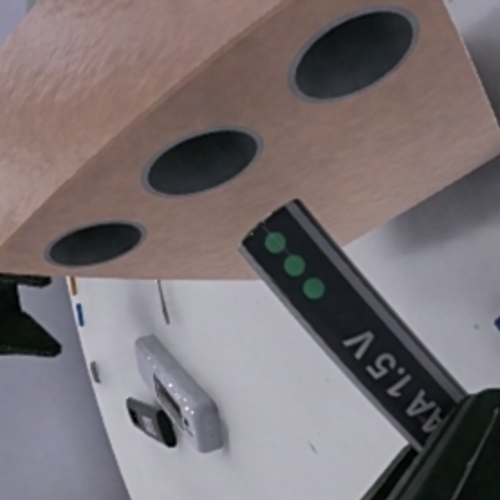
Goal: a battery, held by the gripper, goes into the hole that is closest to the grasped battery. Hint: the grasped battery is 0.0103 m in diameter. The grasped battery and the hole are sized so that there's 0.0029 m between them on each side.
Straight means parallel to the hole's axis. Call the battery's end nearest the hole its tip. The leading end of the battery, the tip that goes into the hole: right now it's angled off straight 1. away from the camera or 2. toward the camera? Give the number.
2

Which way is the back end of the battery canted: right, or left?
It's canted right.

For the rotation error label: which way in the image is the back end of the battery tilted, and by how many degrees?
Right, 17.2°

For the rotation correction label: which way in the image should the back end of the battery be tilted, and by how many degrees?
Left, 17.2°

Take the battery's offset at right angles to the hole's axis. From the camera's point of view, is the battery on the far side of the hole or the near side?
The near side

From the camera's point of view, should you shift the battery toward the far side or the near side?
The far side

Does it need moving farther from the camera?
Yes.

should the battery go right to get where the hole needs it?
no
